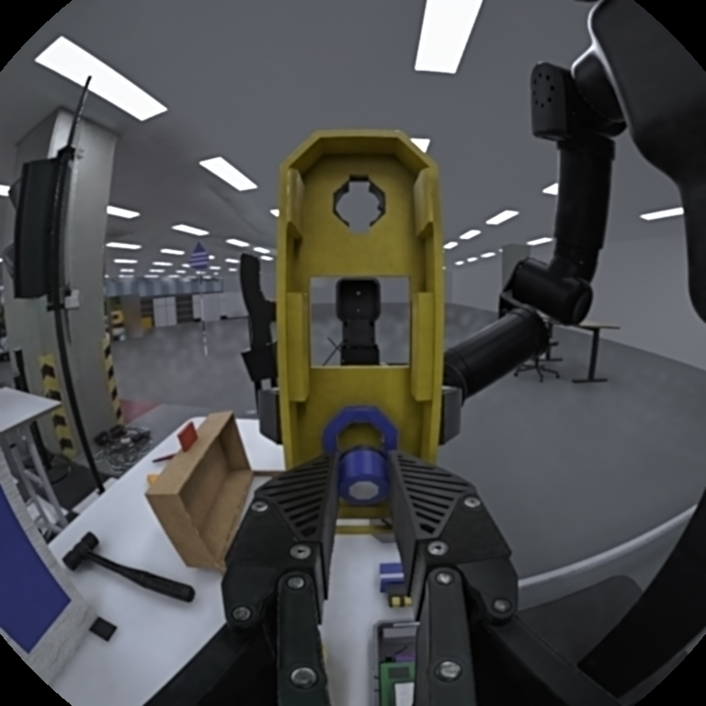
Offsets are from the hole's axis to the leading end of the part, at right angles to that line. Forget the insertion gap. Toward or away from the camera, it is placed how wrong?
Too far away from the camera
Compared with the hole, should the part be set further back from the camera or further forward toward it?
Further forward
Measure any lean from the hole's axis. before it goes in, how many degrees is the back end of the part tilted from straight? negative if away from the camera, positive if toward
-19°
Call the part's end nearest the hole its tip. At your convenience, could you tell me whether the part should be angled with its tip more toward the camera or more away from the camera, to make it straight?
Away
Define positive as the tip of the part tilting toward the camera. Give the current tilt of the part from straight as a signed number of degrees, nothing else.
19
